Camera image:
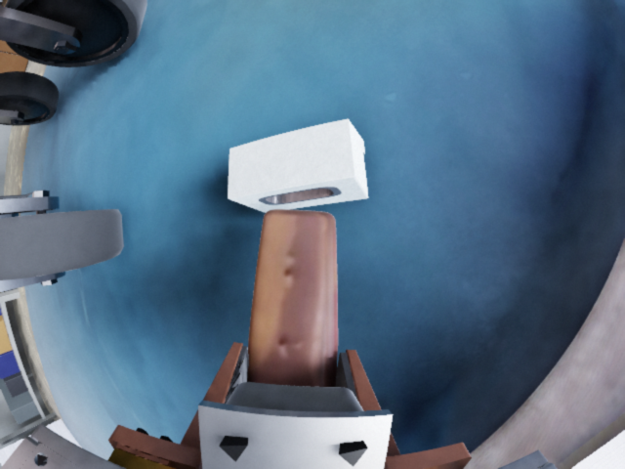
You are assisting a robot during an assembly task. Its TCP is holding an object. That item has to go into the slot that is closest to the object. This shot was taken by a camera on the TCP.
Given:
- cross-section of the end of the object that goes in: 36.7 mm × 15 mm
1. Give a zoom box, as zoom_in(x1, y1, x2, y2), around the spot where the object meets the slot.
zoom_in(110, 110, 410, 410)
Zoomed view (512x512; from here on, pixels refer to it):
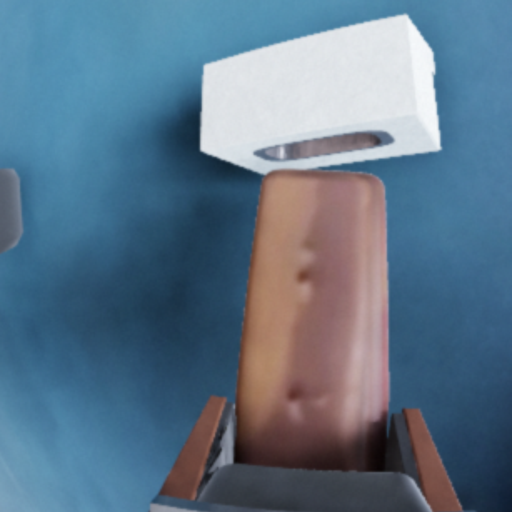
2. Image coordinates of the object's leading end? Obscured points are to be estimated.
(324, 174)
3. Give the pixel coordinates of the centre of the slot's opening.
(322, 147)
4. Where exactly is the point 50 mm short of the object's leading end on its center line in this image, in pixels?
(314, 349)
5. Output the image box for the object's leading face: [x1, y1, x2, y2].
[268, 165, 379, 183]
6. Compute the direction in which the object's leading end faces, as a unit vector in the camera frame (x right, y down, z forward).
[0.05, -0.96, 0.27]
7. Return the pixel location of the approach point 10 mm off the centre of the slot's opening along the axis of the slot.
(323, 177)
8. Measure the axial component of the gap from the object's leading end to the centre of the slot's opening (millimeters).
11.5 mm
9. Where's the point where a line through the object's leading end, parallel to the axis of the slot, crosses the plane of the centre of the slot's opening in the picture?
(322, 136)
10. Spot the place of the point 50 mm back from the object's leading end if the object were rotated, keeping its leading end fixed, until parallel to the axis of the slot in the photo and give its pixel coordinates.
(333, 347)
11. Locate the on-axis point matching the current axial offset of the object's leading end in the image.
(323, 182)
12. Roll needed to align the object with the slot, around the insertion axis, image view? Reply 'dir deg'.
ccw 23
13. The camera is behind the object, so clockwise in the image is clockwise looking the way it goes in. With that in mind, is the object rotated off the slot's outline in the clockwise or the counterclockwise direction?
It's rotated off in the clockwise direction.
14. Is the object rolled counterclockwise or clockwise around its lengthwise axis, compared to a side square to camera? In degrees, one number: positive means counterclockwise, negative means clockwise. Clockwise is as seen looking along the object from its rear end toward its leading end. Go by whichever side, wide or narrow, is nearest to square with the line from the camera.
+1
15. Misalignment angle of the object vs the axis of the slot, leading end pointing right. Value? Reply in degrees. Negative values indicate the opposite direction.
+6
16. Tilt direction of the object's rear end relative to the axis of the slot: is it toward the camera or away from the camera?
Toward
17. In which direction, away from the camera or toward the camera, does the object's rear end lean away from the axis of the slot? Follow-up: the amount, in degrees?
Toward, 7 deg
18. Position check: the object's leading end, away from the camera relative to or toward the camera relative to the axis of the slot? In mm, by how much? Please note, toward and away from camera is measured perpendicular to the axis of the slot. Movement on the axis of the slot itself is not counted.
Toward, 11.2 mm
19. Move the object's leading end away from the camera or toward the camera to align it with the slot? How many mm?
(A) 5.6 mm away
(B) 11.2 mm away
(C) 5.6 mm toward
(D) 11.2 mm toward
B
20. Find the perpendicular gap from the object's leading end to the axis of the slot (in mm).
11.2 mm
